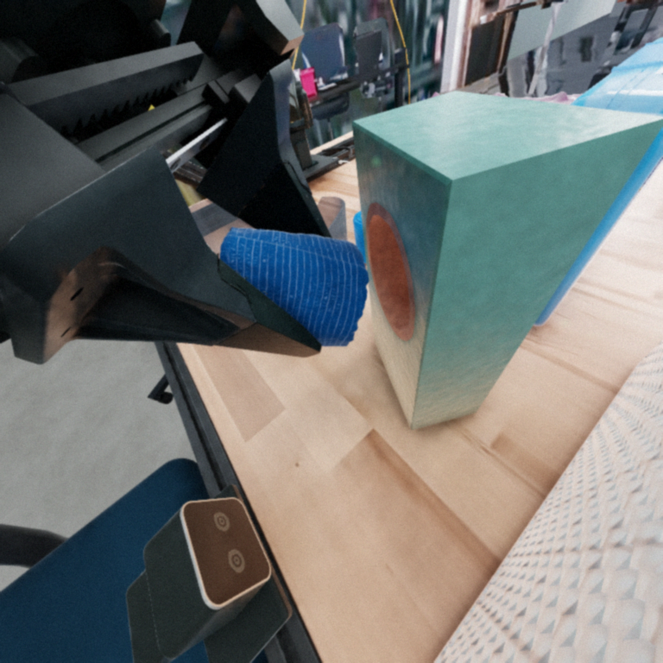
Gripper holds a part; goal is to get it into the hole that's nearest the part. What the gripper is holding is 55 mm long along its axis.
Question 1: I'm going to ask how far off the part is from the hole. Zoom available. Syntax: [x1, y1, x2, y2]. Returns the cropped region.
[210, 130, 460, 380]
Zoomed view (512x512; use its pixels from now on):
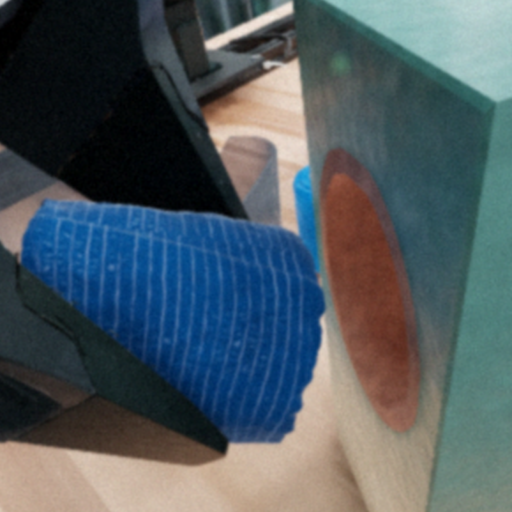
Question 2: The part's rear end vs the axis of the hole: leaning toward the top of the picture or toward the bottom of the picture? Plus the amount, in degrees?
Up, 20.8°
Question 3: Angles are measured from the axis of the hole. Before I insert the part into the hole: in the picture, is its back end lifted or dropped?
Lifted
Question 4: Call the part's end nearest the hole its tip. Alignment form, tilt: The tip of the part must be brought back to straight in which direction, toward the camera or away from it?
The tip must be brought back 11.0° toward the camera.
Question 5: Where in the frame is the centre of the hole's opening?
(360, 297)
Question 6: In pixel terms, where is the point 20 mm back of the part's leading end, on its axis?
(205, 332)
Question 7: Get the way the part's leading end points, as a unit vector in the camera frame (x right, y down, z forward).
[0.98, 0.06, 0.21]
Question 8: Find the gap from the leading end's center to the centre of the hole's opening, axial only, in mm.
18.5 mm
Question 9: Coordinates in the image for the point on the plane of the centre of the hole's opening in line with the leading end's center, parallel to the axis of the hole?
(366, 319)
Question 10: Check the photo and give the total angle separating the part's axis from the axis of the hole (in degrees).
23.4°
